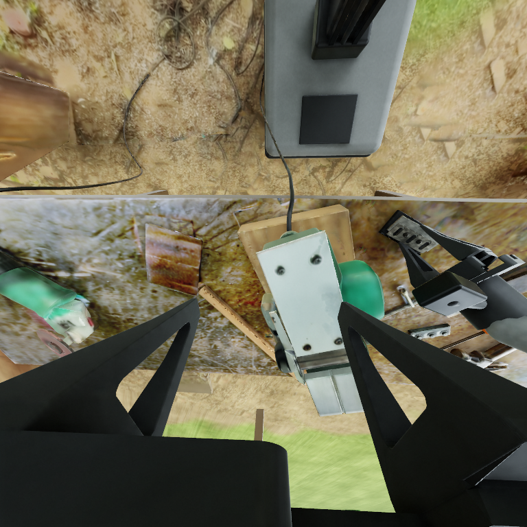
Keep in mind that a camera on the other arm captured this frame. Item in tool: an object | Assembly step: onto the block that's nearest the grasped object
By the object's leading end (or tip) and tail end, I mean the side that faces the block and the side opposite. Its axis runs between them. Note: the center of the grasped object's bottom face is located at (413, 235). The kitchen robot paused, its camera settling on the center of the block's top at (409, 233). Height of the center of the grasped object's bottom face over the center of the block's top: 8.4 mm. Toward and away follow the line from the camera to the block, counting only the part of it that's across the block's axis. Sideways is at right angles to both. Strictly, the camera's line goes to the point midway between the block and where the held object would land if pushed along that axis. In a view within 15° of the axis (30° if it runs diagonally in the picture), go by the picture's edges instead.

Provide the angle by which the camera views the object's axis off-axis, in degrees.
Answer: 39 deg

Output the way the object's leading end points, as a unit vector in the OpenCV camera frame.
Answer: [0.24, -0.65, 0.72]

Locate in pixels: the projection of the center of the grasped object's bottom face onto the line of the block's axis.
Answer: (413, 235)

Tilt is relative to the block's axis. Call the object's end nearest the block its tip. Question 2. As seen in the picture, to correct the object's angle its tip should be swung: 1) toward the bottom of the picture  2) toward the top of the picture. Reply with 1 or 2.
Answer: 1

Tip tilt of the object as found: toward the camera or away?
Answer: As found, the tip is tilted 4° away from the camera.

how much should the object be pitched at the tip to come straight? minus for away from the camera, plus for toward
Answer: +4°

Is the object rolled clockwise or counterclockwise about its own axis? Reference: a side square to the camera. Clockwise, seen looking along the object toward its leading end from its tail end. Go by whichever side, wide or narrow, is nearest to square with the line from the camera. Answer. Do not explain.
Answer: Counterclockwise
